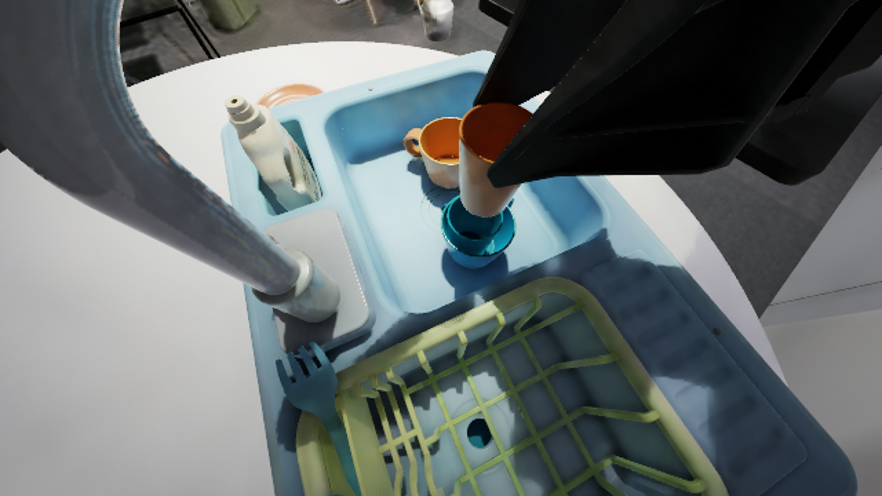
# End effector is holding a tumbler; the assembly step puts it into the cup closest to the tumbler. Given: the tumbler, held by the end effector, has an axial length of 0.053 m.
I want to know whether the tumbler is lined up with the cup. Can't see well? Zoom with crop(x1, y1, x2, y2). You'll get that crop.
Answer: crop(370, 90, 560, 280)
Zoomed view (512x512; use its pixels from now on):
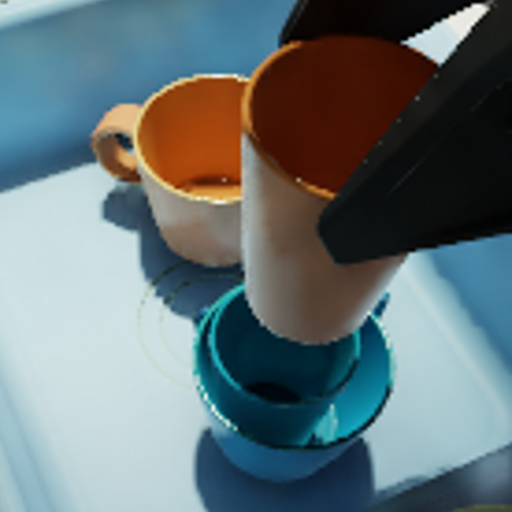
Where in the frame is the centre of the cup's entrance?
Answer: (285, 338)
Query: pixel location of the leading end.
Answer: (308, 291)
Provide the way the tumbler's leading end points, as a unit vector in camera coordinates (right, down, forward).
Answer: [-0.03, 0.42, 0.91]
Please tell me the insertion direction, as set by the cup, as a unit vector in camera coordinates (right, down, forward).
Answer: [-0.01, 0.42, 0.91]
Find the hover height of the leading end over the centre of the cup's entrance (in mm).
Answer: 26
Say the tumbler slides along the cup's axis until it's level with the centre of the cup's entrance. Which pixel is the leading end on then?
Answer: (293, 347)
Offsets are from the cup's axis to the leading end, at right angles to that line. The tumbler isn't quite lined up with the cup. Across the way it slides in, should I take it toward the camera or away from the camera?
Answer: away
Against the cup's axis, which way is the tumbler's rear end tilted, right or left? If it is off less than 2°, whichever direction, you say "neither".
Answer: neither
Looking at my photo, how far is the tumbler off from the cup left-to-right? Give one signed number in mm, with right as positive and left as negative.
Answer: +3 mm
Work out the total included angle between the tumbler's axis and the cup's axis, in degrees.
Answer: 1
